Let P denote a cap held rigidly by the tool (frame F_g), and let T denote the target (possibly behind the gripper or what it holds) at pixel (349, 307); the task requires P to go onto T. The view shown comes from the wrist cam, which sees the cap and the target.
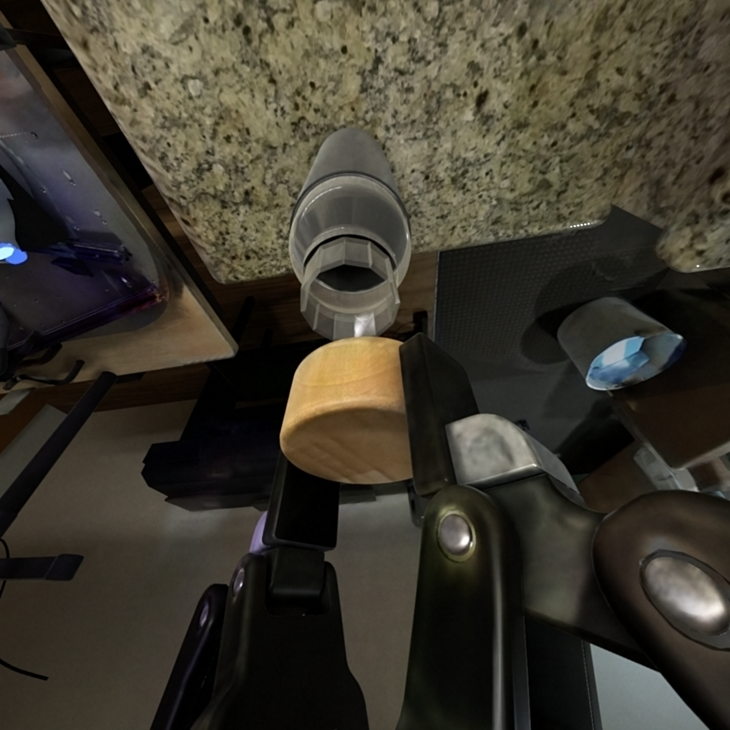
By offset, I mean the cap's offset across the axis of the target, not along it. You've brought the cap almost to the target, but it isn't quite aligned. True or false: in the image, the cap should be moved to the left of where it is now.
True
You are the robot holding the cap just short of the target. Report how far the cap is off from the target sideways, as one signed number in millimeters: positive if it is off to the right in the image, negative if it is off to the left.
+6.0 mm
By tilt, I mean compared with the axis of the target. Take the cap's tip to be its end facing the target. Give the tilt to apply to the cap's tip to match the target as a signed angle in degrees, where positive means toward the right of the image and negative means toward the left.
-2°
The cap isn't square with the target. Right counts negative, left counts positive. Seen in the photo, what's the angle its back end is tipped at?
2°
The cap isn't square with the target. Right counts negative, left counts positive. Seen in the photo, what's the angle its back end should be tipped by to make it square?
-2°
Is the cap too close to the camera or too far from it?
Too far
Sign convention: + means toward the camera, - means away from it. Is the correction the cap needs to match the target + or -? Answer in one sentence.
The correction is +.
